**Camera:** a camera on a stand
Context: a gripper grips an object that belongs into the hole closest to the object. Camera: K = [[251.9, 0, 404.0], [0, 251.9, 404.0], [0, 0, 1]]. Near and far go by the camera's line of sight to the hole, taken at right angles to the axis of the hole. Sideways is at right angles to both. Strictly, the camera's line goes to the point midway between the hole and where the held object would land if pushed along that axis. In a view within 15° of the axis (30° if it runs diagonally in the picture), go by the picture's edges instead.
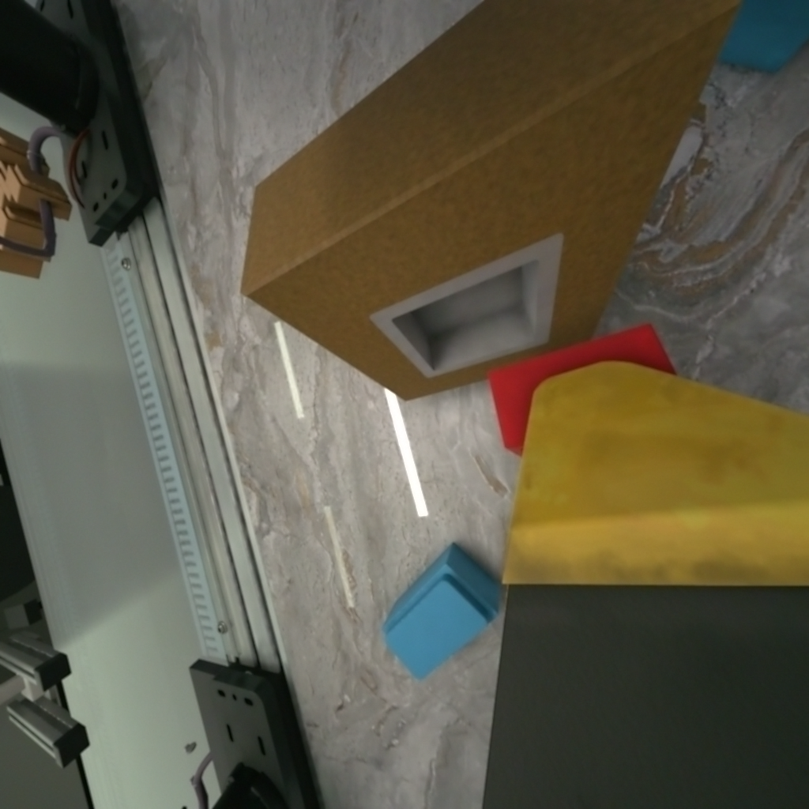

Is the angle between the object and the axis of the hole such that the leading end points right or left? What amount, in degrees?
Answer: 1° right

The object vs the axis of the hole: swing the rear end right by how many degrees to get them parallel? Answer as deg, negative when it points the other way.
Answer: 1

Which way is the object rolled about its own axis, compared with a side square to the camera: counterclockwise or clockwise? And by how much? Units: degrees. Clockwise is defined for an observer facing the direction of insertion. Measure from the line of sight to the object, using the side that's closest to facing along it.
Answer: 5° clockwise

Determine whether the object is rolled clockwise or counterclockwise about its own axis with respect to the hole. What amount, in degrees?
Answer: 5° counterclockwise

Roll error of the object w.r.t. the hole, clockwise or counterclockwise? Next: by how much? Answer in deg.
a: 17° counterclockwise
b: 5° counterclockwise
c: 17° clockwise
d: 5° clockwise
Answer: b
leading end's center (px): (558, 374)
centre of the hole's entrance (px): (471, 331)
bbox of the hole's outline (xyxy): [390, 258, 539, 371]
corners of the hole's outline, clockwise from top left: (390, 319), (539, 258), (534, 340), (433, 371)
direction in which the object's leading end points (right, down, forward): [-0.09, -0.94, 0.34]
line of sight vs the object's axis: 71°
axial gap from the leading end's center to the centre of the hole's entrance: 17.2 mm
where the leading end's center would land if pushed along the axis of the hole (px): (540, 322)
